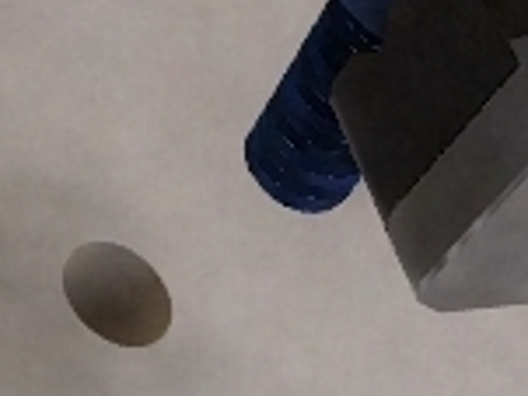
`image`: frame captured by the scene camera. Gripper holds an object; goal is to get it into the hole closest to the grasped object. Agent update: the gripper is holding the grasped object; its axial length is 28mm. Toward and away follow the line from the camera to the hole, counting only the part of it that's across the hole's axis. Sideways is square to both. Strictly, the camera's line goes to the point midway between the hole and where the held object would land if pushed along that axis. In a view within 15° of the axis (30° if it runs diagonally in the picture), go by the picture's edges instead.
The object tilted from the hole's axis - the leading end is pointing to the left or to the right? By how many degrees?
6° right

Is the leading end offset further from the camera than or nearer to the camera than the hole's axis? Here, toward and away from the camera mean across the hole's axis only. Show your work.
Leading end at (295, 168), hole at (118, 292)
Gap along the axis ≈ 14.9 mm
Pushed straight in, it lands at (192, 280)
Its miss has a component of 58.8 px further from the camera
Scale that way ≈ 9.32 px/mm
Offset = 58.8 / 9.32 = 6.3 mm
Final answer: further

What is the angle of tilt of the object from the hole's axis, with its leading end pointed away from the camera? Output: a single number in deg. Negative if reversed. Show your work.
Leading end at (295, 168)
10 mm back along its center line: (354, 84)
If it were straight, that would be at (374, 83)
The difference has a component of 12.3 px nearer to the camera
At about 8.93 px/mm, that's 12.3 / 8.93 = 1.4 mm
Its upper end leans asin(1.4 / 10) = 8° that way, so its leading end points further from the camera
Final answer: 8

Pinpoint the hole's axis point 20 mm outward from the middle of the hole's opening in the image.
(257, 134)

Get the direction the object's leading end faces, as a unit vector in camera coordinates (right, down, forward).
[-0.26, 0.56, 0.79]

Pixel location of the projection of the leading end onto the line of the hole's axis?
(219, 178)
